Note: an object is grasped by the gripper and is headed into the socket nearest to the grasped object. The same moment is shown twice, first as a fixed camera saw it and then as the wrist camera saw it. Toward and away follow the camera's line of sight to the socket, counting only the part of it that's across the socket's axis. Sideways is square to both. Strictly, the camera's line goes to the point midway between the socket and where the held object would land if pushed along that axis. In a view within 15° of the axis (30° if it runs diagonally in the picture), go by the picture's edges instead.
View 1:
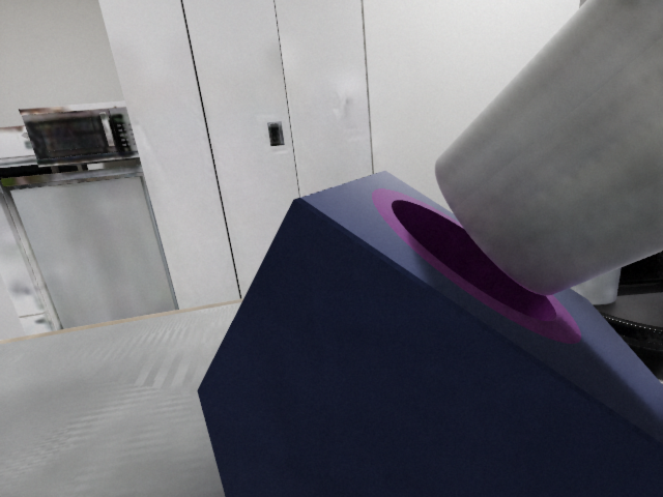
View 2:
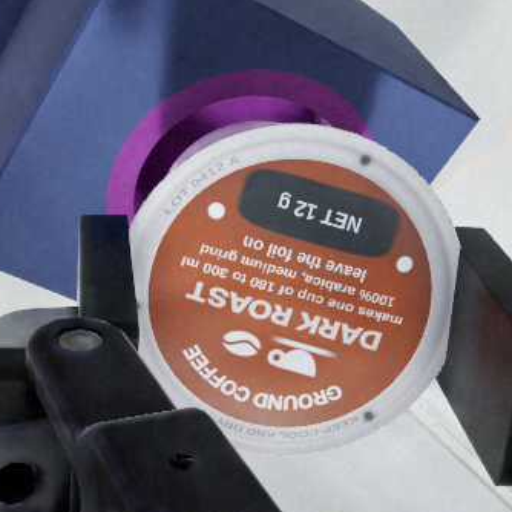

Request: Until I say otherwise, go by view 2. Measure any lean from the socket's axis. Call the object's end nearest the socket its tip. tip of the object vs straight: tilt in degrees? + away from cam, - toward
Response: +17.7°
